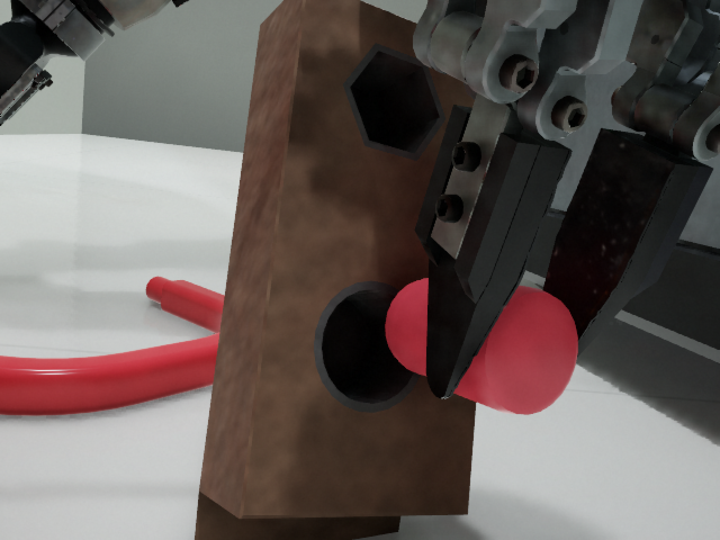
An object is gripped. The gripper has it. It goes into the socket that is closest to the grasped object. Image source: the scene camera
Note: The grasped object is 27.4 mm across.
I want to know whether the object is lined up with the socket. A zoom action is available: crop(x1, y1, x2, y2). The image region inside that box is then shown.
crop(240, 180, 580, 520)
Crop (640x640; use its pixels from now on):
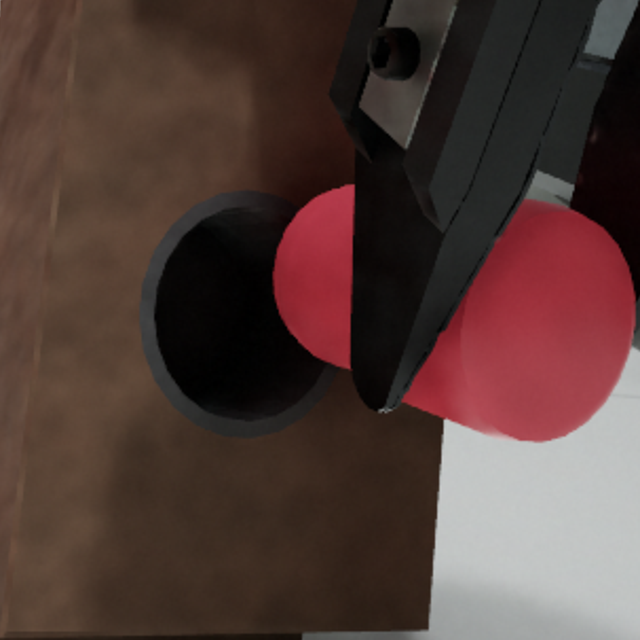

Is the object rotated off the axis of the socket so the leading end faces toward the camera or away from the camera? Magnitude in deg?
0 degrees

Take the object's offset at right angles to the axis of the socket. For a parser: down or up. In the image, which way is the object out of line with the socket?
up

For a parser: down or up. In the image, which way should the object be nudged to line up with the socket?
down

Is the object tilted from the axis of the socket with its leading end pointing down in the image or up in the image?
Up

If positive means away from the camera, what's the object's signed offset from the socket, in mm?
+13.5 mm
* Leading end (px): (345, 271)
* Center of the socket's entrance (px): (249, 313)
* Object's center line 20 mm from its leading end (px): (436, 296)
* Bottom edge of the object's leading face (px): (337, 355)
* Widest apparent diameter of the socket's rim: 216 px
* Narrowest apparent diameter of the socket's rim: 183 px
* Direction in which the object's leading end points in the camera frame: [-0.49, -0.08, 0.87]
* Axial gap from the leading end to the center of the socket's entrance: 3.3 mm
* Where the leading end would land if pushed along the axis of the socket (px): (332, 271)
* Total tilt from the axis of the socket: 9 degrees
